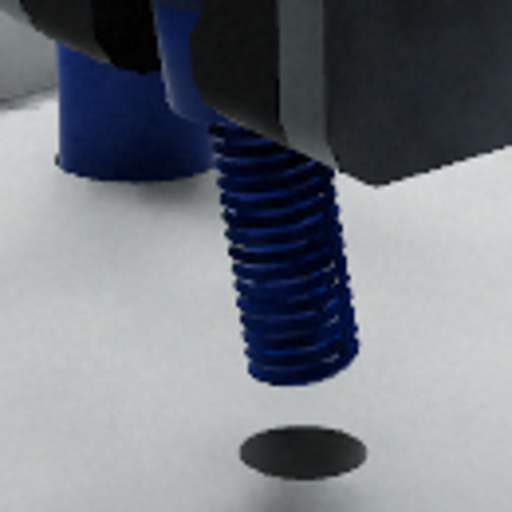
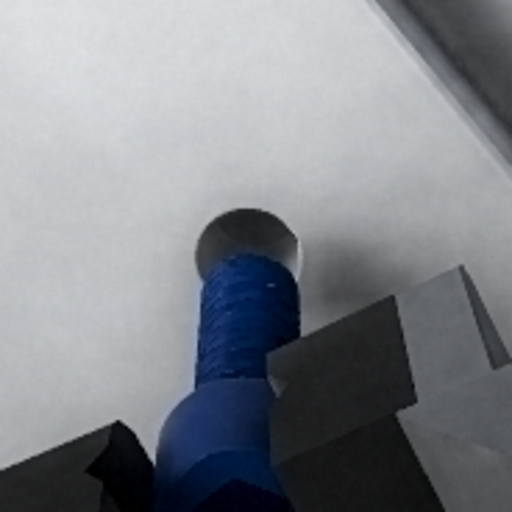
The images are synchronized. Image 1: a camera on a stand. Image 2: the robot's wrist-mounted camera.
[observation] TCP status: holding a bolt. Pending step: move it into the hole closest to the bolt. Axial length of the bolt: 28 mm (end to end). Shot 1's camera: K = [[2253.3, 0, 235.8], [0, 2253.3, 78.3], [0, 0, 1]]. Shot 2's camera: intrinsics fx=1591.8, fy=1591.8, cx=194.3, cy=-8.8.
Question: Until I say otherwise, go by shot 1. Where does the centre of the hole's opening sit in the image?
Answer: x=303, y=450

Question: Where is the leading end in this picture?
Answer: x=304, y=362

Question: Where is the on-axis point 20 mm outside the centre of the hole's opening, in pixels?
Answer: x=304, y=183

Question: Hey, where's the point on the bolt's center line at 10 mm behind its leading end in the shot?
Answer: x=284, y=232

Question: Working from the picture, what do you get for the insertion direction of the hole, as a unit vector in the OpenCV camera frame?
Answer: [0.00, 0.97, 0.26]

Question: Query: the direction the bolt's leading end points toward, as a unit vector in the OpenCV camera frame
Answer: [0.15, 0.94, 0.32]

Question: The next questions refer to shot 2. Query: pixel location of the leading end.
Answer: x=250, y=292

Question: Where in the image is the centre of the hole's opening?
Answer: x=248, y=258

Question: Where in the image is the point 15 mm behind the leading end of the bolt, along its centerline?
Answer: x=247, y=403

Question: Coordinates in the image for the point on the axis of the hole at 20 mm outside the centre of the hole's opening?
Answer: x=233, y=362

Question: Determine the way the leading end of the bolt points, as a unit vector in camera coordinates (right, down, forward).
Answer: [0.05, -0.38, 0.93]

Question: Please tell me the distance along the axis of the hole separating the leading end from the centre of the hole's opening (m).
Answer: 0.007

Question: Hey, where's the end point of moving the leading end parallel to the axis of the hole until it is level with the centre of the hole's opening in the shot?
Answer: x=254, y=259

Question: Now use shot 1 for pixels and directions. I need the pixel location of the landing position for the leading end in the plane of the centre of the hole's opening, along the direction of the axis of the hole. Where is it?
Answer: x=304, y=454

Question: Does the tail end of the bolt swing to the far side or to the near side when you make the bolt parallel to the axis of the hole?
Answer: Far side

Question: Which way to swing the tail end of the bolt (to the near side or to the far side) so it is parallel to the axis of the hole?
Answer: Far side

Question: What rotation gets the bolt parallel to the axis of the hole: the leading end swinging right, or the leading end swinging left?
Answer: Left

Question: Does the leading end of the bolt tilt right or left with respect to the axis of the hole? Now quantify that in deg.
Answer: 8° right

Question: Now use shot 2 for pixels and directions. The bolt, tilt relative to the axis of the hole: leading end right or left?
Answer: Left

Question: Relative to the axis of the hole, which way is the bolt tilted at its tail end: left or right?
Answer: Right
